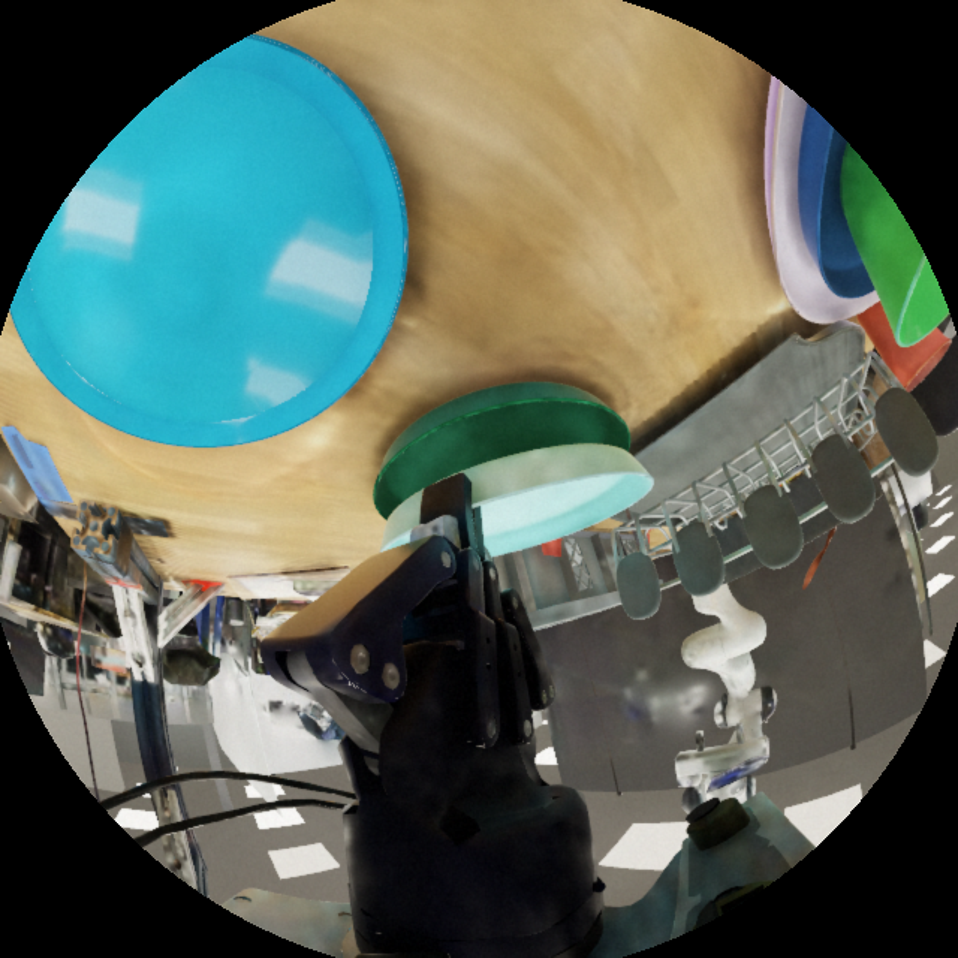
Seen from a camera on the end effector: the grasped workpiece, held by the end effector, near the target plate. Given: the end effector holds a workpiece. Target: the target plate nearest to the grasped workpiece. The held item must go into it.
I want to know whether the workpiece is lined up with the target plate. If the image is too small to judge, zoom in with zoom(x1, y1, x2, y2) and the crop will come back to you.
zoom(310, 230, 760, 680)
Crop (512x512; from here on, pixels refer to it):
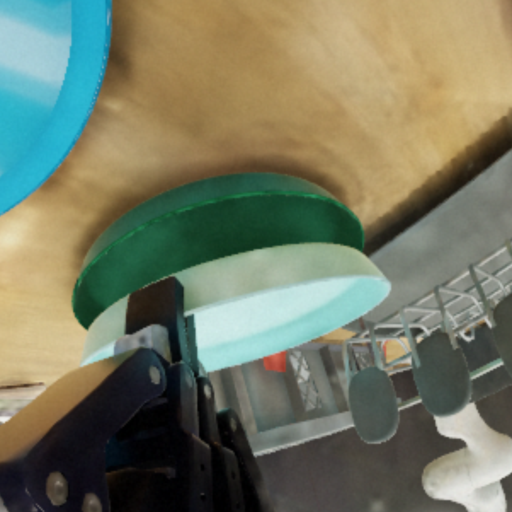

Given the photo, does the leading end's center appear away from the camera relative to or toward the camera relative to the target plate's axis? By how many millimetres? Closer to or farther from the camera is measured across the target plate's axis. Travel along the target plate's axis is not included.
Unclear from this view: somewhere between 6.0 mm toward and 5.0 mm away. I'd look again from closer, or from another side.

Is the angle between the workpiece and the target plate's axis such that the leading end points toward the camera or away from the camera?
toward
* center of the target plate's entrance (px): (224, 292)
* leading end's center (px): (229, 309)
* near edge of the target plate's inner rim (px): (198, 205)
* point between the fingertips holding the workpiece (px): (162, 293)
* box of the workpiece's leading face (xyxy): [89, 240, 362, 351]
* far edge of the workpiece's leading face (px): (237, 335)
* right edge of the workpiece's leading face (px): (358, 271)
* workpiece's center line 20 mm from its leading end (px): (238, 341)
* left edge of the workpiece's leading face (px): (100, 345)
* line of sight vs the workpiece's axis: 75 degrees
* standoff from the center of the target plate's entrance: 12.3 mm
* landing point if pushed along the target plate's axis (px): (224, 291)
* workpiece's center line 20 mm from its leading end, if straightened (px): (238, 340)
